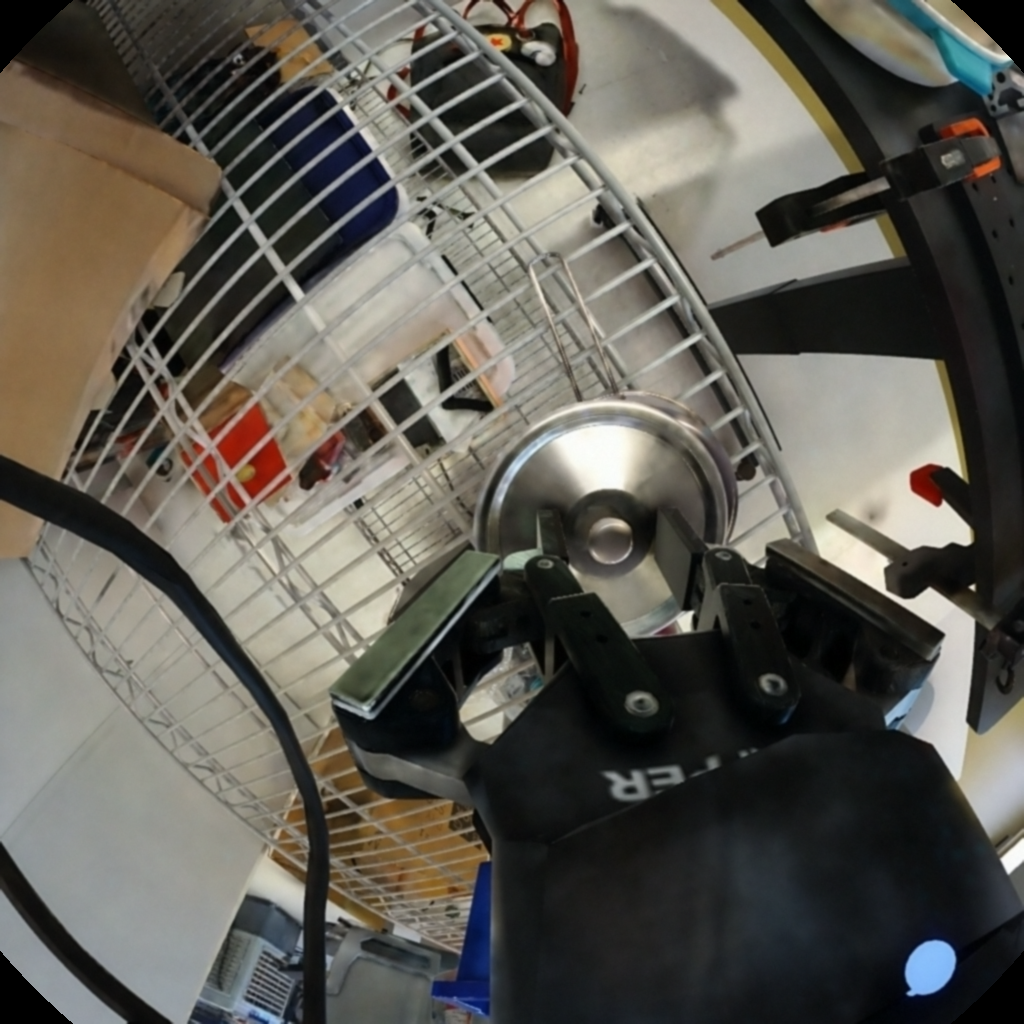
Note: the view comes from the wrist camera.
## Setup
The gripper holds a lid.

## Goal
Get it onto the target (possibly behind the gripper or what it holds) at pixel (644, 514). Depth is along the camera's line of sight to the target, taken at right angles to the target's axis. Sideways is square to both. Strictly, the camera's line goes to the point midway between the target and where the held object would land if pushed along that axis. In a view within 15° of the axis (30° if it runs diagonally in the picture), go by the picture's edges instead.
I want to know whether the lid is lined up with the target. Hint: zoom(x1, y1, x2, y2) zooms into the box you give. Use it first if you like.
zoom(330, 330, 790, 790)
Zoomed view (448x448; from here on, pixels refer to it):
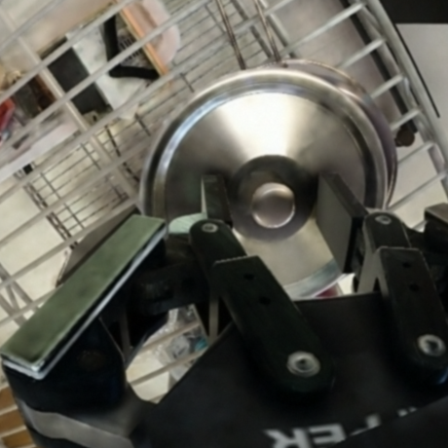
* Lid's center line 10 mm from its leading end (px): (272, 204)
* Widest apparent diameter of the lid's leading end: 213 px
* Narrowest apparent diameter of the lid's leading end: 200 px
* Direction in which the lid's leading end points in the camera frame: [0.01, -0.27, 0.96]
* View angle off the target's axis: 23°
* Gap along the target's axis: 13 mm
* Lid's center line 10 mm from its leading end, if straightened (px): (271, 206)
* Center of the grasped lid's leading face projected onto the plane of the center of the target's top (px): (263, 185)
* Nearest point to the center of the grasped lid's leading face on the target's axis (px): (313, 190)
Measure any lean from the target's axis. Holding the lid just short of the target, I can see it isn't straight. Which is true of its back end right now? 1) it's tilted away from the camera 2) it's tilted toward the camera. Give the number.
2
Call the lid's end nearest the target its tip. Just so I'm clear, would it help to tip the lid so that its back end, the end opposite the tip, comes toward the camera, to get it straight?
No
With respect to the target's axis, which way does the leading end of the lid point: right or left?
Left
